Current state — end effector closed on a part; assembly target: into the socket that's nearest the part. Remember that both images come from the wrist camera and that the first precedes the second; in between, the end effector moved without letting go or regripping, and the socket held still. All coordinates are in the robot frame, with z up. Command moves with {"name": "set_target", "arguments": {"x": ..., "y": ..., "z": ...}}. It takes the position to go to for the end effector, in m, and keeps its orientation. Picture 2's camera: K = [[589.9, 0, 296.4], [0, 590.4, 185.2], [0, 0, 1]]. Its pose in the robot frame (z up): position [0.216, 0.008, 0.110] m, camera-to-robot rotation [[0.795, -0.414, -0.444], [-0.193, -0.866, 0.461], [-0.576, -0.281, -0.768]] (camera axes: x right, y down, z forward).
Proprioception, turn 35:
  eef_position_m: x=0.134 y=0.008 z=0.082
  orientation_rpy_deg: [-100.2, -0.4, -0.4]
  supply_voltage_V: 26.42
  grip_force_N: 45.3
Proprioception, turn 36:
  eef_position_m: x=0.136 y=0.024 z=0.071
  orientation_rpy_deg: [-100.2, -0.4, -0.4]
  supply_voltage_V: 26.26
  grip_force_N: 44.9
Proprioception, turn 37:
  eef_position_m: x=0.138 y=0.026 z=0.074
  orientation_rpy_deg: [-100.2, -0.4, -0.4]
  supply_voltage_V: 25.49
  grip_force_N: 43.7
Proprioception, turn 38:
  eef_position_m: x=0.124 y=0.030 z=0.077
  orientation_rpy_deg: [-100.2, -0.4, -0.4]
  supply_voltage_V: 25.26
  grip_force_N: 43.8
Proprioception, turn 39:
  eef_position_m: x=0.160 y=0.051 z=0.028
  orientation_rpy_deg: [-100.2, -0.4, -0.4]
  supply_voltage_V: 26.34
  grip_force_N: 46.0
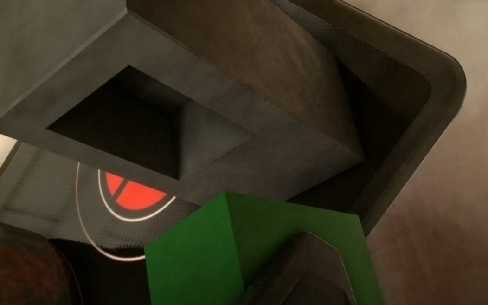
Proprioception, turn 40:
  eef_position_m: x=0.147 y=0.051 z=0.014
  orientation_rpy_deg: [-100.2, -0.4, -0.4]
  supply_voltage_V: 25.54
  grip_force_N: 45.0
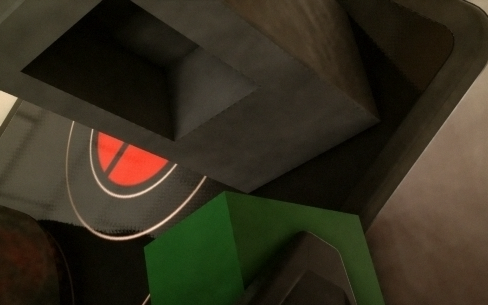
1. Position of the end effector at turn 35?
x=0.134 y=0.008 z=0.082
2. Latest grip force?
45.0 N
